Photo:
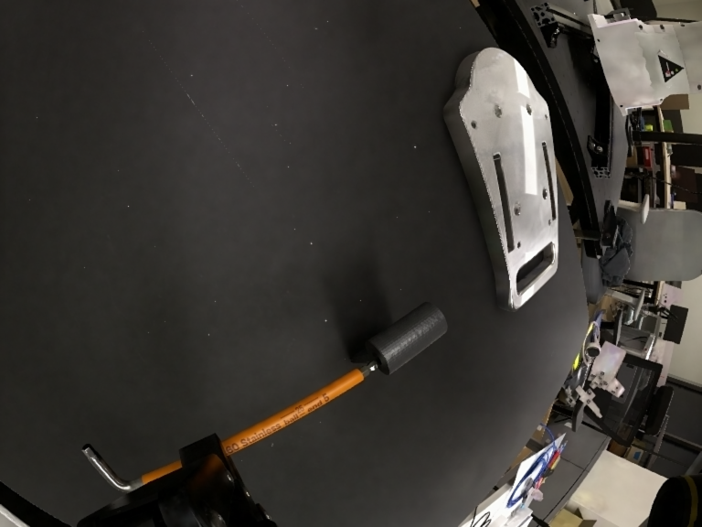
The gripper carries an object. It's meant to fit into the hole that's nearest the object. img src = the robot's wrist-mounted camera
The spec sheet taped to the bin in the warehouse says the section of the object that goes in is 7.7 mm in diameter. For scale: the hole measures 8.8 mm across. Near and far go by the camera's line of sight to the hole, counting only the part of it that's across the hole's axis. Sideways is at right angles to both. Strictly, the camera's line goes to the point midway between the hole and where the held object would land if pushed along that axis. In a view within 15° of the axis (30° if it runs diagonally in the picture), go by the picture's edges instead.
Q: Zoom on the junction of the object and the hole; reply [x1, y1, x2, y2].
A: [320, 320, 420, 420]
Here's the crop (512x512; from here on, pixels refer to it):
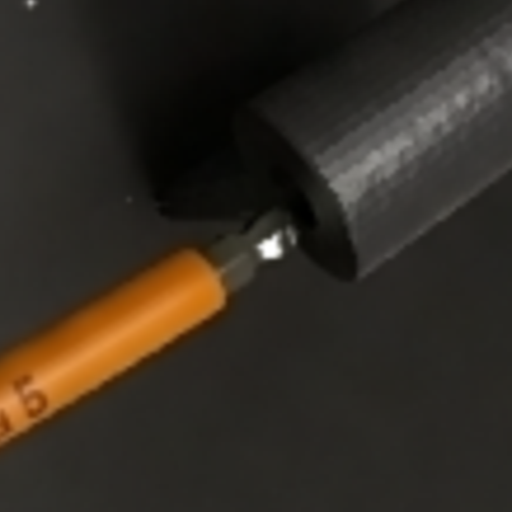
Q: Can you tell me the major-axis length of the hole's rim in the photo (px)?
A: 77 px
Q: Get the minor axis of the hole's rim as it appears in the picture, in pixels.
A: 22 px
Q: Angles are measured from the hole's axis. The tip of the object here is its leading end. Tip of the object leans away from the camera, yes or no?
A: Yes
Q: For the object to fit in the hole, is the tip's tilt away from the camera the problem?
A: Yes
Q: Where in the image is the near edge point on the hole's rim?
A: (302, 190)
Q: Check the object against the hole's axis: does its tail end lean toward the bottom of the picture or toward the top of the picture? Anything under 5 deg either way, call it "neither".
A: neither
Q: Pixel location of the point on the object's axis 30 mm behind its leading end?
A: (63, 362)
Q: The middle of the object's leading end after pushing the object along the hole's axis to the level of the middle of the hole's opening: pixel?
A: (304, 212)
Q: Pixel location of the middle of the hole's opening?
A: (293, 196)
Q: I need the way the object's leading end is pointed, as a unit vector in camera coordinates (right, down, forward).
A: [0.80, -0.34, 0.50]
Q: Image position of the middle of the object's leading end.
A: (287, 224)
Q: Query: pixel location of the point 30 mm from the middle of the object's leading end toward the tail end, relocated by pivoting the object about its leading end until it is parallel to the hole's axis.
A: (59, 372)
